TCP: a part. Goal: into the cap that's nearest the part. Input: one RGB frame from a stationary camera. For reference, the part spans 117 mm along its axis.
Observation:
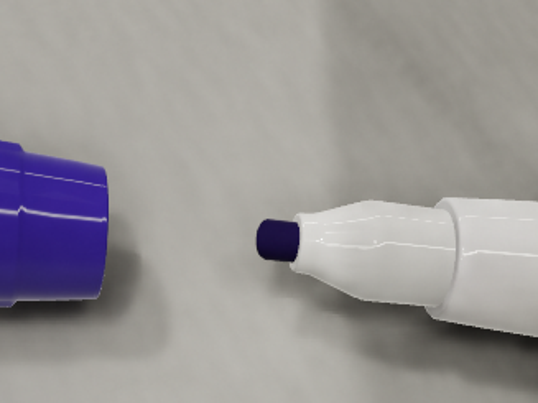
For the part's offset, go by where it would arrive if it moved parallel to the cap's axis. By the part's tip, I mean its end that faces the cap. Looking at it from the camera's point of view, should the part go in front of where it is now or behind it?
behind
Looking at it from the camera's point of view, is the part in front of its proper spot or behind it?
front
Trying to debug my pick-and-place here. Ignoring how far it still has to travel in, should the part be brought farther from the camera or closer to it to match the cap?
Farther
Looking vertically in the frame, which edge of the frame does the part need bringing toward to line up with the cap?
The bottom edge
